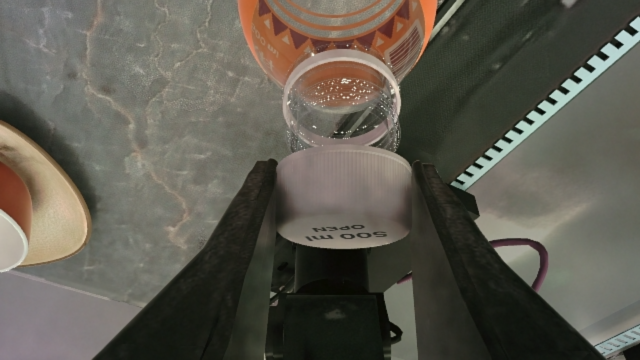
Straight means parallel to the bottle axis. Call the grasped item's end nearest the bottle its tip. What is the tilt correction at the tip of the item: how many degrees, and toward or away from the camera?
22° away from the camera

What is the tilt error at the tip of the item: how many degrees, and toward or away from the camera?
22° toward the camera

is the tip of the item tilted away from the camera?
no

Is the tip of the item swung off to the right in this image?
Yes.

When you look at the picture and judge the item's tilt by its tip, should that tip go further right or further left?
The tip should go further left.

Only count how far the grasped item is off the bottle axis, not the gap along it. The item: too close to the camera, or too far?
Too far
